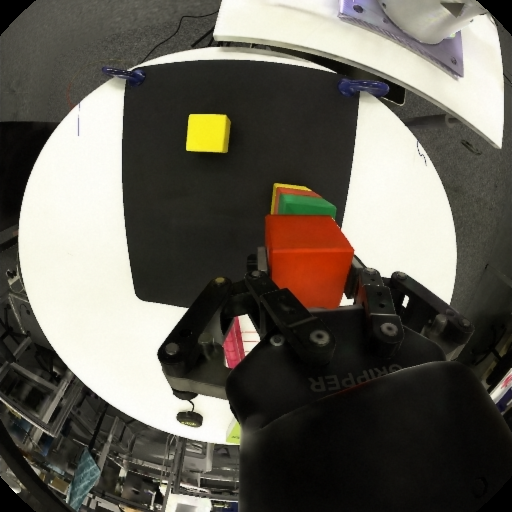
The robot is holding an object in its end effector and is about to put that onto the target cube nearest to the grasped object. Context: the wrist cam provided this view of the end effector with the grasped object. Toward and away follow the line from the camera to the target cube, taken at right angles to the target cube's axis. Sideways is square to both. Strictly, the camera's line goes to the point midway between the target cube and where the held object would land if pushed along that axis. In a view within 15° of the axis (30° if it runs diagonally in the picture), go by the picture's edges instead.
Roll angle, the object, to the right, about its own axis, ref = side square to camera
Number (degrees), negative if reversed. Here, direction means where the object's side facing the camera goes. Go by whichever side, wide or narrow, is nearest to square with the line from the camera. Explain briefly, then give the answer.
Across its leading end, its midline runs from [265, 243] to [327, 243]
Square to the camera, that would run from [267, 252] to [326, 234]
So it's rolled about 19° to the right
=> 19
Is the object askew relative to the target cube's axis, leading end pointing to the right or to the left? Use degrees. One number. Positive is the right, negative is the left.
5
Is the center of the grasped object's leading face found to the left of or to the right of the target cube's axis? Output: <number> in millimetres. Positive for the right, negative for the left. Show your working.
Leading end at [297, 243], target cube at [308, 230]
Gap along the axis ≈ 33.6 mm
Pushed straight on, it lands at [291, 230]
Its miss has a component of 14.9 px to the left
Scale that way ≈ 1.08 px/mm
Offset = 14.9 / 1.08 = 13.8 mm
=> -13.8
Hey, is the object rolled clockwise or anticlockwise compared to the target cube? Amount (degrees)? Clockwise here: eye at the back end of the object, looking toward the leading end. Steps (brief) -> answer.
Across its leading end, its midline runs from [265, 243] to [327, 243]
Matched to the target cube, that would run from [265, 241] to [326, 245]
So it's rolled about 5° anticlockwise
=> 5 degrees anticlockwise
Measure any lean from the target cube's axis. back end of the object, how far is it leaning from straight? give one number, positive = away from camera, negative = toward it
+8°
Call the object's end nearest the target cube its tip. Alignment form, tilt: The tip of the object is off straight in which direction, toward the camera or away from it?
The tip is off straight by 8° toward the camera.
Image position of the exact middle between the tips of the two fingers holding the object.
[299, 256]
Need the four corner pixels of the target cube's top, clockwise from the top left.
[285, 201], [336, 207], [327, 255], [279, 252]
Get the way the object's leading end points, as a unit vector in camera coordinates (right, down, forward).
[0.00, -0.55, 0.84]
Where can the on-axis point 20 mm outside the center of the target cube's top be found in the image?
[313, 237]
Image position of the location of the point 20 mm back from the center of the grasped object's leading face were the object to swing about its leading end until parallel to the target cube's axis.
[301, 253]
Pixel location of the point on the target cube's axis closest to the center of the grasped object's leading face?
[316, 243]
